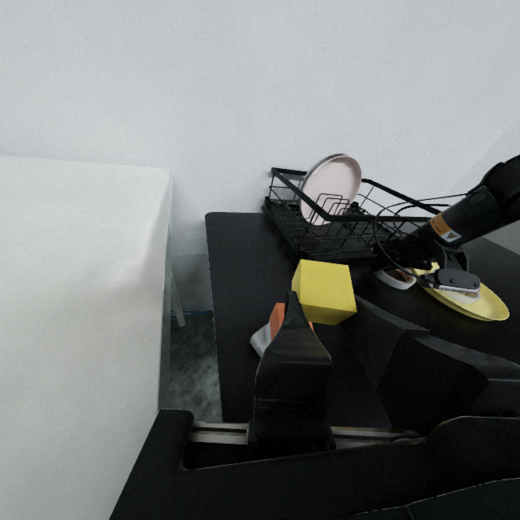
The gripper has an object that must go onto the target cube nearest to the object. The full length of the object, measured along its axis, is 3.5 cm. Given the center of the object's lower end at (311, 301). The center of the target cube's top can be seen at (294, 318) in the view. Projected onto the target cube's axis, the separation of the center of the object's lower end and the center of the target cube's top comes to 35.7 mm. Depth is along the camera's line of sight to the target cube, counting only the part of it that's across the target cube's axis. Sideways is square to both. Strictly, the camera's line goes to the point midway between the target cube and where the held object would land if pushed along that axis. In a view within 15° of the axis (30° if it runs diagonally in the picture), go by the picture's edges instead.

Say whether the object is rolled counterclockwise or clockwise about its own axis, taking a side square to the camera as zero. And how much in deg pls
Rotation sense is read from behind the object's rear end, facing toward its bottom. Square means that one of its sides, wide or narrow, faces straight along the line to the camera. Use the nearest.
34° counterclockwise
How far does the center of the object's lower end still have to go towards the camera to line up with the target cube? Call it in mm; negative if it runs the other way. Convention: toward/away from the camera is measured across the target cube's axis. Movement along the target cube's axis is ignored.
-0.2
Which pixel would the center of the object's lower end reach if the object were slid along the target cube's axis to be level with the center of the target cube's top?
(297, 320)
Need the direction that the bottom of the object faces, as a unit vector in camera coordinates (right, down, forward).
[0.00, 0.57, 0.82]
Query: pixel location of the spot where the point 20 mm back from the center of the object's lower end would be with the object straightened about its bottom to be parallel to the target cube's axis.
(321, 287)
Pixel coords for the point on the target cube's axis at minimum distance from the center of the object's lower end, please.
(308, 299)
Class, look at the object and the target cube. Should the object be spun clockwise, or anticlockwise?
anticlockwise
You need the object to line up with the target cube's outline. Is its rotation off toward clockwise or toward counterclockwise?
It's off toward clockwise.
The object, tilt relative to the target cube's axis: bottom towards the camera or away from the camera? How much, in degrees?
15° away
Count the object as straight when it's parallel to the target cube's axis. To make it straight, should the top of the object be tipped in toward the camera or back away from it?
It should be tipped 15 degrees back away from the camera.
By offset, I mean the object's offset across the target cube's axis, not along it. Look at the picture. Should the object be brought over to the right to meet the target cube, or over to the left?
left
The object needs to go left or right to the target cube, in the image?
Left
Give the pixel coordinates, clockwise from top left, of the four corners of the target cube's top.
(276, 302), (306, 304), (316, 337), (280, 336)
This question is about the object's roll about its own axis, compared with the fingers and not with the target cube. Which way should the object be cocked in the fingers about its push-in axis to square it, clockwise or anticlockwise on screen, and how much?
anticlockwise, 7°
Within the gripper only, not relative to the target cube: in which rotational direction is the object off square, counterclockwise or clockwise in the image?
Clockwise
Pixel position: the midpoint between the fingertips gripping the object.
(315, 302)
